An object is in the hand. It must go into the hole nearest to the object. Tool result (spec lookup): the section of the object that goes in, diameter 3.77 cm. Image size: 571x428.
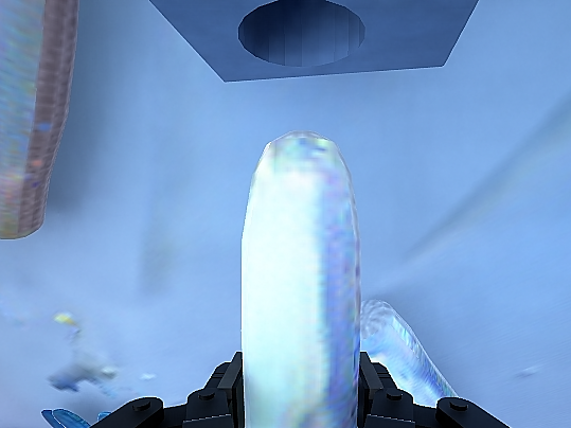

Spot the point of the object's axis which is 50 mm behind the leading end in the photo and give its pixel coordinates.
(302, 279)

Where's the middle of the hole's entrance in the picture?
(301, 38)

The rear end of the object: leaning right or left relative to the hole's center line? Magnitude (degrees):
Left, 0.3°

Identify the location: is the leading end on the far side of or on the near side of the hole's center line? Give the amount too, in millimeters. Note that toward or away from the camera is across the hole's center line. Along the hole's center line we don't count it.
Far side, 6.4 mm

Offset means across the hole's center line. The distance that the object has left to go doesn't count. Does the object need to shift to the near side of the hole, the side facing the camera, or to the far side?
near

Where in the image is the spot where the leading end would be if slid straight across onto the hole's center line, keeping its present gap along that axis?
(302, 129)

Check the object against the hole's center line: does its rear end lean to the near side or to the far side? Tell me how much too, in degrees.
Near side, 0.7°

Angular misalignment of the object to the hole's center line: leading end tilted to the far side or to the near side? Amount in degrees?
Far side, 0.7°

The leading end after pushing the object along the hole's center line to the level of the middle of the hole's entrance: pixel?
(301, 48)

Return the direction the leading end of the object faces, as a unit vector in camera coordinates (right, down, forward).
[0.00, -0.98, -0.21]

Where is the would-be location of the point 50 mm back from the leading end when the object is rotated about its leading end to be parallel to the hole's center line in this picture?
(303, 278)

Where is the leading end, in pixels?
(302, 134)

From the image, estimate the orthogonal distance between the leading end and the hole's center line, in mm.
6.4 mm

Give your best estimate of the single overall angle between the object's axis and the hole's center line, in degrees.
0.7°
